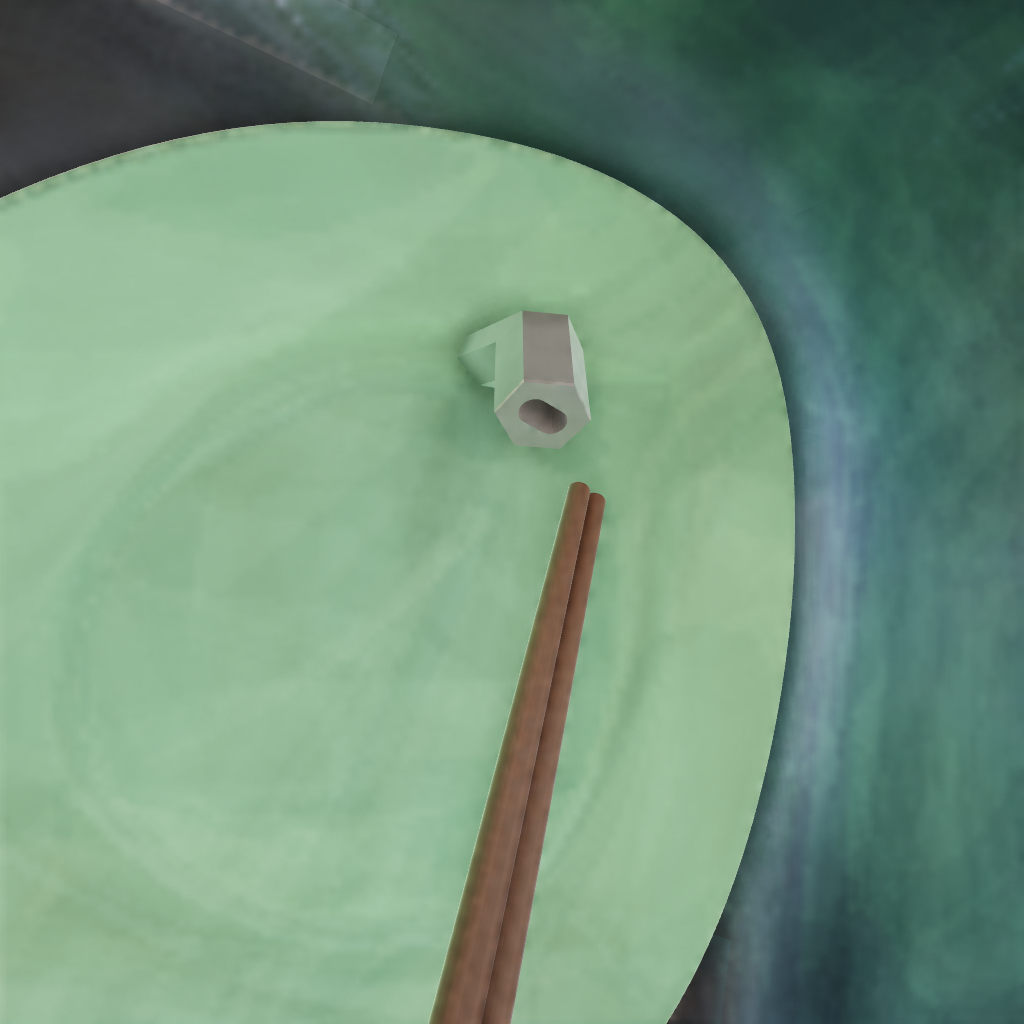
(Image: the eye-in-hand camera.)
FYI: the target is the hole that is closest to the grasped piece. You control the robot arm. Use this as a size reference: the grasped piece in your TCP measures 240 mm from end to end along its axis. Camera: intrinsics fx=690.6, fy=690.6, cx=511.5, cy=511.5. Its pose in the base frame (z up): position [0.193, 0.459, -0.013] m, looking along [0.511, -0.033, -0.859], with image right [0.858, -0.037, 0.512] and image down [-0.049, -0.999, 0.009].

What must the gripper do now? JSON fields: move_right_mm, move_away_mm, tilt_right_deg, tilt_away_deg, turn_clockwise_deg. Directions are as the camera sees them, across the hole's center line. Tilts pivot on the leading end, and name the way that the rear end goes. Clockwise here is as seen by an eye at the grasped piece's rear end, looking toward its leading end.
{"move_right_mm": -7.3, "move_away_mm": -5.6, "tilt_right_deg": 14, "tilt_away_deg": -1, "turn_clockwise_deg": 0}

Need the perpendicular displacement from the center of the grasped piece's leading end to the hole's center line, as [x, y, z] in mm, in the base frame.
[-8.5, 3.5, -1.0]

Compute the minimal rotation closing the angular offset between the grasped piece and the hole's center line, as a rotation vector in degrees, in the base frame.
[-7, 9, 7]

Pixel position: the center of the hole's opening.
(542, 416)

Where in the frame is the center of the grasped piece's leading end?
(587, 492)

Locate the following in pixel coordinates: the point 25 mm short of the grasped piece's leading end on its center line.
(561, 608)

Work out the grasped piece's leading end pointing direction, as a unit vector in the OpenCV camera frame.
[0.23, -0.76, 0.60]

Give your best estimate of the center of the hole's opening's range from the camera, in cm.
13.5 cm

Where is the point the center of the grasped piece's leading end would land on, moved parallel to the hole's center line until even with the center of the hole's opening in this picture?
(581, 435)

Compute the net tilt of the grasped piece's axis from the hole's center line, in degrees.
14
